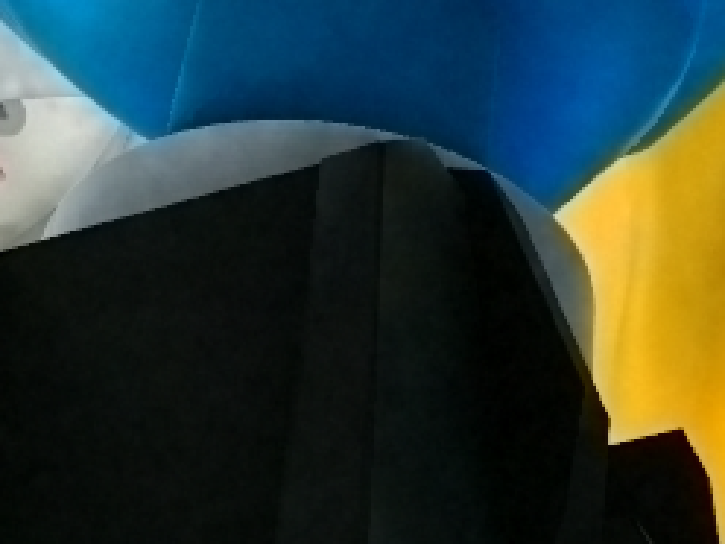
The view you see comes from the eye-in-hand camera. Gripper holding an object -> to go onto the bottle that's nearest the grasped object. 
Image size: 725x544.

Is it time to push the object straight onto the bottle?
No. Swing the object's tail end 11 deg to the near side, pivoting on its leading end. Then guide it straight on.
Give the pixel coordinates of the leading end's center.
(317, 282)
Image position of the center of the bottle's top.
(320, 201)
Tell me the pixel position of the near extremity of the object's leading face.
(343, 116)
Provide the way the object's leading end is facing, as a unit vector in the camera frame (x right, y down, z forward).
[0.07, -0.72, 0.69]
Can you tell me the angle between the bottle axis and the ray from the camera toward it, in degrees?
44 deg
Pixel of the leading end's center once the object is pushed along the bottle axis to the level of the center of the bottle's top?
(329, 203)
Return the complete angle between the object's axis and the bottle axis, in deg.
11 deg
